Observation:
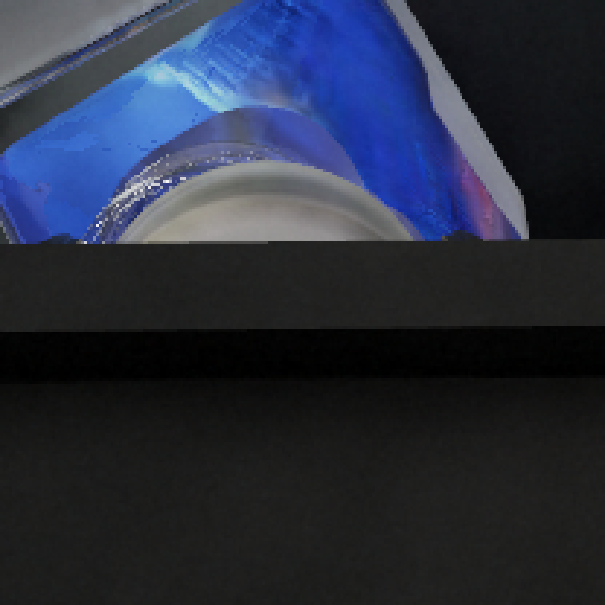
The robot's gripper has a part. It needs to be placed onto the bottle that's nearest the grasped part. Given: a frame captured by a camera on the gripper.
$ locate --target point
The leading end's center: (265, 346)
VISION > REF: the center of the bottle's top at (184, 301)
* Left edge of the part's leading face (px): (83, 347)

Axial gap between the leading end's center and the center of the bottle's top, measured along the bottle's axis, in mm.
Hard to tell when looking along the axis: about 14 to 36 mm. A side view would settle it.
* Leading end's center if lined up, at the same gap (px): (132, 347)
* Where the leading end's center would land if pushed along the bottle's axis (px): (298, 299)

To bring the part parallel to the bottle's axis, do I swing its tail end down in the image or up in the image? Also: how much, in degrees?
Up, 2°

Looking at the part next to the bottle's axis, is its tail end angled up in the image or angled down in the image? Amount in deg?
Down, 2°

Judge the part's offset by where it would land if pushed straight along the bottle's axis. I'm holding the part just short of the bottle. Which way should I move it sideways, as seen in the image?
Left.

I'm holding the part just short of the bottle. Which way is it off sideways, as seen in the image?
Right.

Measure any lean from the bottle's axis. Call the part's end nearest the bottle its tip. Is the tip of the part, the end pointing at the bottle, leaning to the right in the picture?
No

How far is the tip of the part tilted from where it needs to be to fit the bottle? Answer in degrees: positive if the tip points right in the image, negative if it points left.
-9°

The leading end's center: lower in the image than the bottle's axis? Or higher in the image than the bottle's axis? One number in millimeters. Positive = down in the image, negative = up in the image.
-0.5
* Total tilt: 9°
